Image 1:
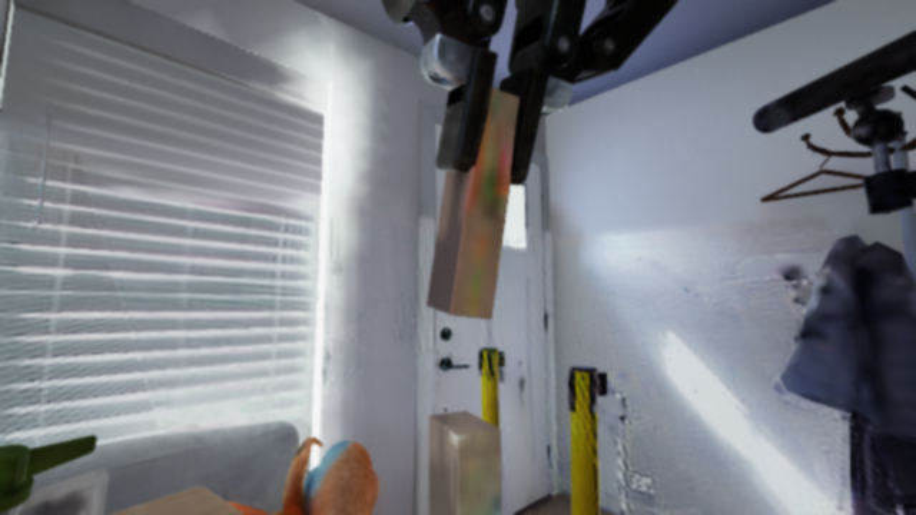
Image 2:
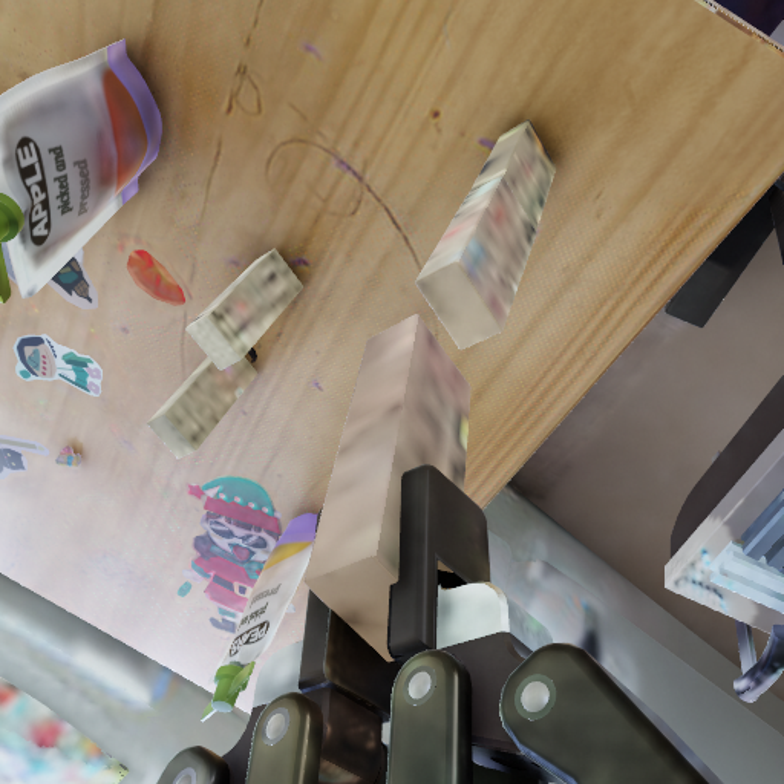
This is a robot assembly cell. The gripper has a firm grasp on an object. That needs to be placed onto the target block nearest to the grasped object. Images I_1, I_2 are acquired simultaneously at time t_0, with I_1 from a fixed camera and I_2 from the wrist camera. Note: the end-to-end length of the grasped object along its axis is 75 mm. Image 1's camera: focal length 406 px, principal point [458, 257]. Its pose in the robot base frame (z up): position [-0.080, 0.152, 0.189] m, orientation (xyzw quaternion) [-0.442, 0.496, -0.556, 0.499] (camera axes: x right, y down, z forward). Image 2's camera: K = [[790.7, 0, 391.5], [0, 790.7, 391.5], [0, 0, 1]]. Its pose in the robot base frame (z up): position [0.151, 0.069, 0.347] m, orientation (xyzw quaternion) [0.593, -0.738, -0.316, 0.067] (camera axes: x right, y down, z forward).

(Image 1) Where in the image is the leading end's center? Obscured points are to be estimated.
[457, 312]
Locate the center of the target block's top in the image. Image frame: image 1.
[462, 421]
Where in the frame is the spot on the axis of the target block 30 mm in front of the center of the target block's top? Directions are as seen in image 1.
[462, 329]
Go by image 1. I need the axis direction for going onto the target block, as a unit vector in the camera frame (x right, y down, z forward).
[0.00, 0.99, -0.12]
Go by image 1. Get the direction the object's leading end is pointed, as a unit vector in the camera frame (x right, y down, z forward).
[-0.15, 0.99, -0.05]
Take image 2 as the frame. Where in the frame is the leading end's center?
[419, 363]
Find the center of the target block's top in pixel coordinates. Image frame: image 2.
[458, 307]
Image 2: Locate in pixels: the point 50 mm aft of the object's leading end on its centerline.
[396, 506]
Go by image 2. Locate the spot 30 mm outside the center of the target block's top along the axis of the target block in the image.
[433, 361]
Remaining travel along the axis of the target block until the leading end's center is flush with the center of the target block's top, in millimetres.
36 mm
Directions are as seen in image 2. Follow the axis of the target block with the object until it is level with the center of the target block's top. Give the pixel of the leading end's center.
[451, 297]
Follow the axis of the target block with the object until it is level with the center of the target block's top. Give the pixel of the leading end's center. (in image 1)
[457, 418]
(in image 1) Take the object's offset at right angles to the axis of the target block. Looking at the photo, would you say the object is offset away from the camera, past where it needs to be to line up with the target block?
Yes
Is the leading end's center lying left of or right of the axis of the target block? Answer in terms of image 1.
left
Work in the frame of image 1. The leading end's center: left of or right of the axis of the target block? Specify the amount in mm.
left, 2 mm
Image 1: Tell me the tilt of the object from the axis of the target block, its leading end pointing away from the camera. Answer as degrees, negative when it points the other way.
4
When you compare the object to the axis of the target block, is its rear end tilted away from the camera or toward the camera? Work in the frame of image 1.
toward
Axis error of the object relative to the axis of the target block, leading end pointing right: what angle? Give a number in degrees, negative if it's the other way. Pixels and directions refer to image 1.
-9
